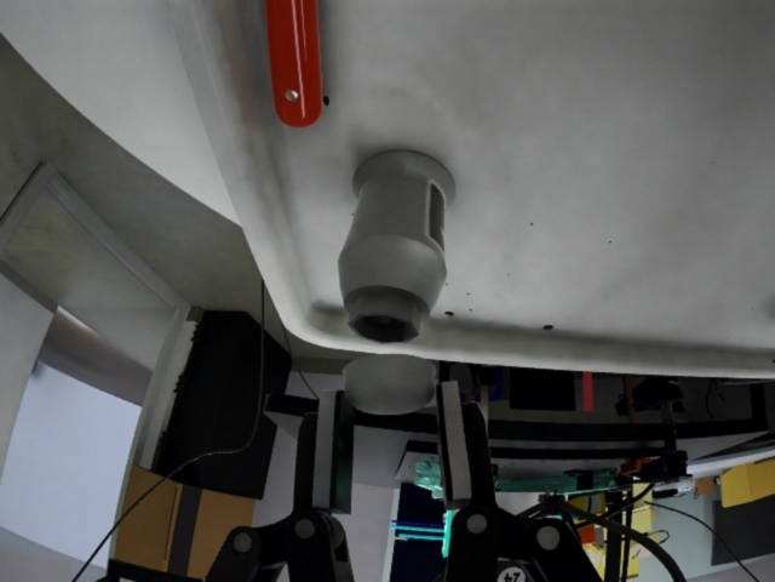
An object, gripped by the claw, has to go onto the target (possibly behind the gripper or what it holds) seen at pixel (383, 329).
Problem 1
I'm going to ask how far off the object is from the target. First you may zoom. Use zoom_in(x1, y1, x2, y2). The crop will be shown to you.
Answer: zoom_in(320, 250, 480, 410)
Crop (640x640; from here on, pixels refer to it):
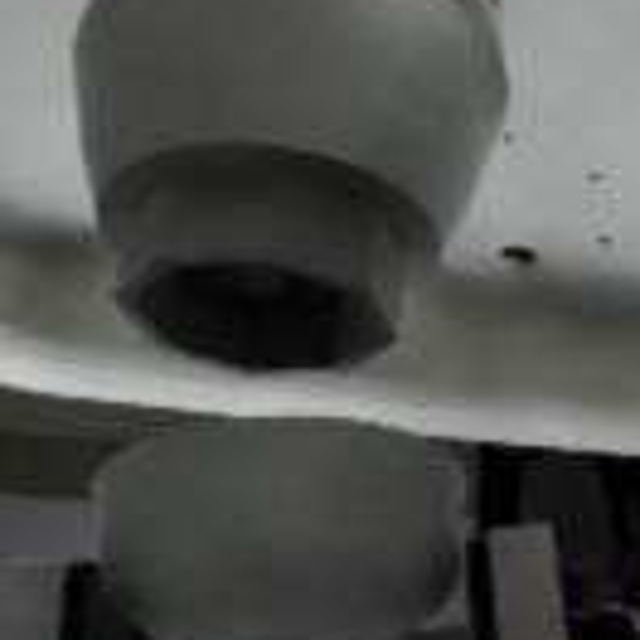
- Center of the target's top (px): (255, 319)
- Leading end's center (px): (279, 494)
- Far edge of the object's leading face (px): (270, 558)
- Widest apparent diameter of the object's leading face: 375 px
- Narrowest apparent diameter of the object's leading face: 143 px
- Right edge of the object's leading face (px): (464, 494)
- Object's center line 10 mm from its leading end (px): (282, 613)
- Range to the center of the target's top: 13.1 cm
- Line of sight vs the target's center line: 65°
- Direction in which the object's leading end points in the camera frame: [-0.02, -0.82, 0.57]
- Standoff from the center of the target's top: 15 mm
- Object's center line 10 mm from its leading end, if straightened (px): (263, 614)
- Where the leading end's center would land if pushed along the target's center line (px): (301, 328)
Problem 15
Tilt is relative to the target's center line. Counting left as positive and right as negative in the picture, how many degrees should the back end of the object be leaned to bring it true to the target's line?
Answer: 8°
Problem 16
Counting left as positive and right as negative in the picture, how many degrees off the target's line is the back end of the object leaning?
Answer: -8°
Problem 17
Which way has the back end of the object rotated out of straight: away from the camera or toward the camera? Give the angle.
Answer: Toward the camera, 3°
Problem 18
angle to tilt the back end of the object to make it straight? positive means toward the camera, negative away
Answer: -3°
